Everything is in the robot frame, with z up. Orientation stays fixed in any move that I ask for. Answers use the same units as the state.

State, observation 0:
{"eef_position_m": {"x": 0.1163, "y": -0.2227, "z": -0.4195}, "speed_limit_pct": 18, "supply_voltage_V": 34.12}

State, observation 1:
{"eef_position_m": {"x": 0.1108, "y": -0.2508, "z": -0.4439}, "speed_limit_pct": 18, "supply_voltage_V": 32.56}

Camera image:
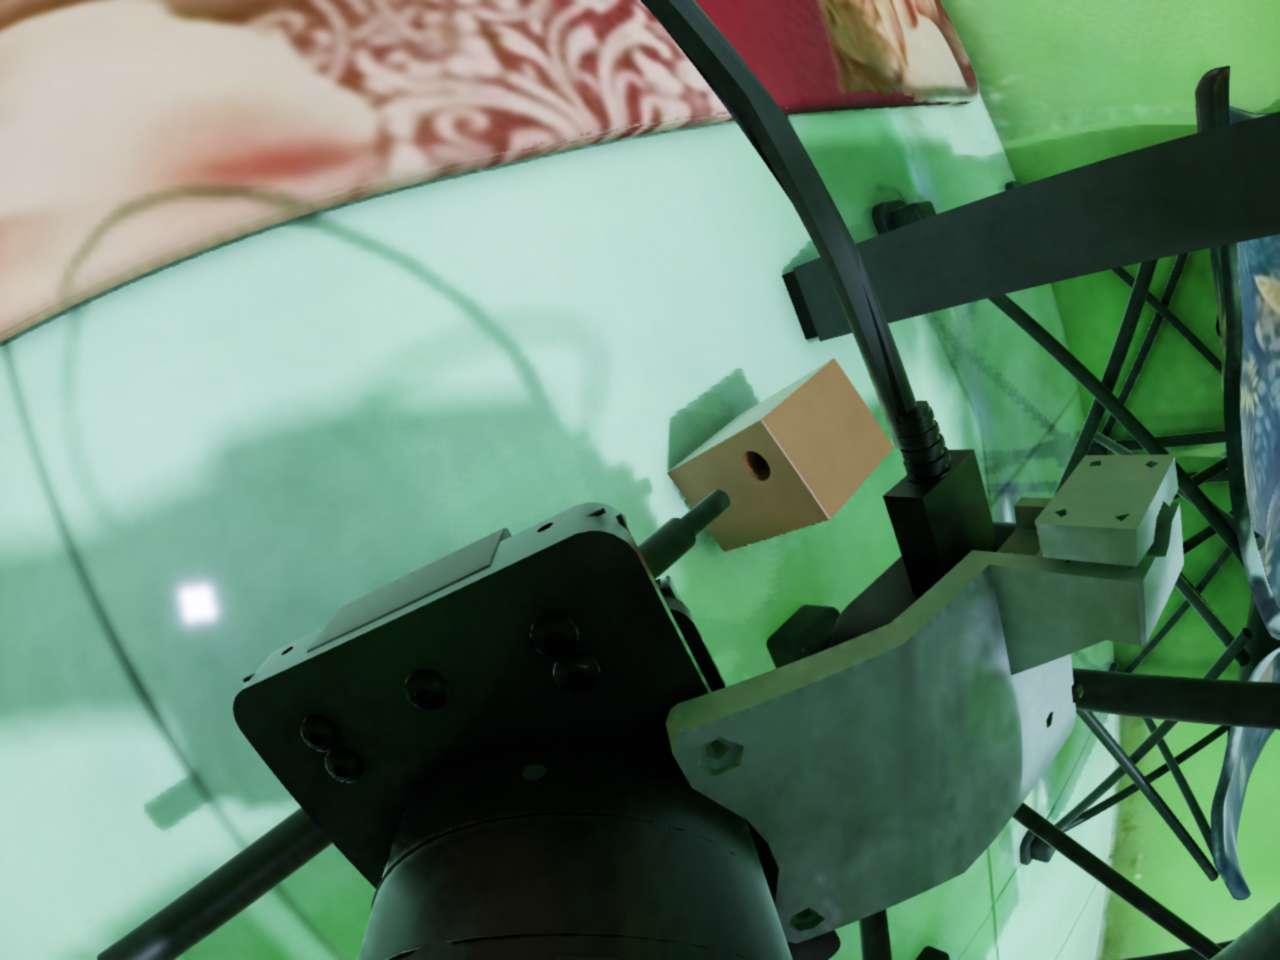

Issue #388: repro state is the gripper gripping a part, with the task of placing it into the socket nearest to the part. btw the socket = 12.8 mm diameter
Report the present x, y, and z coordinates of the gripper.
{"x": 0.1108, "y": -0.2508, "z": -0.4439}
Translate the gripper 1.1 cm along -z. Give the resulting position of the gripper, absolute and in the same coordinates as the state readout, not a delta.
{"x": 0.1108, "y": -0.2508, "z": -0.4549}
